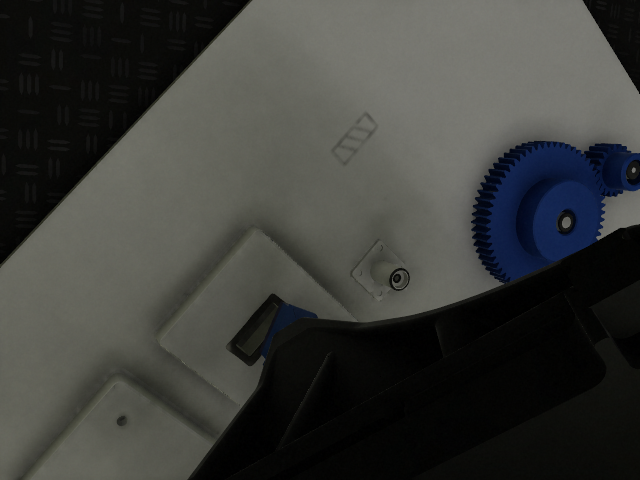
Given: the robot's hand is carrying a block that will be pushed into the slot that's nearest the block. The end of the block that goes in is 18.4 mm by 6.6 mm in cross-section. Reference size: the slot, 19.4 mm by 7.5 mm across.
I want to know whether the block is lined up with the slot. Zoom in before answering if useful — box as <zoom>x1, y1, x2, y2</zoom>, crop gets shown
<zoom>200, 280, 330, 410</zoom>
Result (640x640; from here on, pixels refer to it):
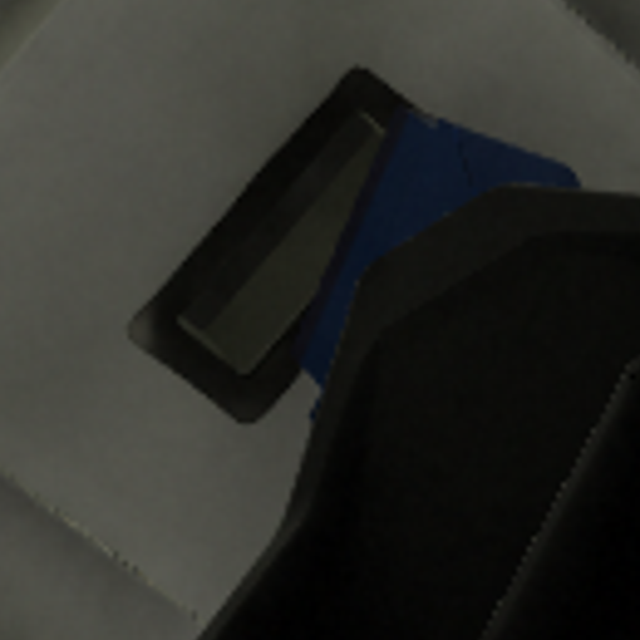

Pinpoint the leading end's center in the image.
(385, 242)

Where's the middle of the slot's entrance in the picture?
(303, 244)

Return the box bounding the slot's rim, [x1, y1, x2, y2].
[173, 105, 430, 383]

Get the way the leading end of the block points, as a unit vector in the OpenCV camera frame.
[-0.40, -0.19, 0.89]

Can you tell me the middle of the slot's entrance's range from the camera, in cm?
22.6 cm

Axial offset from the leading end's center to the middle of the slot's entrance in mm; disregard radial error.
9 mm

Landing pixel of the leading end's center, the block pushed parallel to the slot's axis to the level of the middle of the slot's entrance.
(338, 203)

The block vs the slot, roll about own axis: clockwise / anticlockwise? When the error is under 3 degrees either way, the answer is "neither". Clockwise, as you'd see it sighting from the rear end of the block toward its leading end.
Anticlockwise

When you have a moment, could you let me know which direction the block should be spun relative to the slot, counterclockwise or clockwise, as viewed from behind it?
Clockwise

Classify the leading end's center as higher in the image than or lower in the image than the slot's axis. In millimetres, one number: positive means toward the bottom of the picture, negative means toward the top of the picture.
-3

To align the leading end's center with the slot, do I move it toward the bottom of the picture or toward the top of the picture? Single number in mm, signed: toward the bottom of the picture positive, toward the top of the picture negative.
3
